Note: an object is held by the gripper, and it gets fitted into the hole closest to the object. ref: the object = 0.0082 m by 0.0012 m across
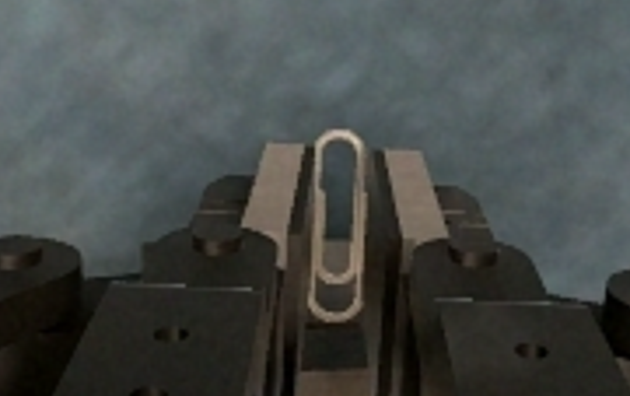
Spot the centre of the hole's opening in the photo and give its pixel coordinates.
(332, 325)
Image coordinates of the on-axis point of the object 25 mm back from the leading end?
(342, 155)
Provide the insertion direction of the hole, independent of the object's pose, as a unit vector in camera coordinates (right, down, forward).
[-0.05, 0.92, 0.38]
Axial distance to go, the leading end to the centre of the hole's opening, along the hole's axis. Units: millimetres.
2.7 mm
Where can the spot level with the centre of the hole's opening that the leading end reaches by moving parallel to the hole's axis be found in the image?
(332, 337)
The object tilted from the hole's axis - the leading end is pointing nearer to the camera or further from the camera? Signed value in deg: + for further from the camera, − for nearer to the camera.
0
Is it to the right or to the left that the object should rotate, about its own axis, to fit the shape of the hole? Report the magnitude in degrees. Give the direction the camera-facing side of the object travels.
Can't tell exactly from this view: somewhere between 1 deg left and 28 deg right. I'd look again from closer, or from another side.
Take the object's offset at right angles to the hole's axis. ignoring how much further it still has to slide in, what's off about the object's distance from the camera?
it's too close
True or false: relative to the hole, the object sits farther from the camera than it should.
False
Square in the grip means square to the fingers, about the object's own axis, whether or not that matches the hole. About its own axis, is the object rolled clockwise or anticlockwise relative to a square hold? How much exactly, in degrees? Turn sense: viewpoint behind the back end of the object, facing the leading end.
Unclear from this view: probably between 10 deg clockwise and 19 deg anticlockwise. A closer look or another angle would help.
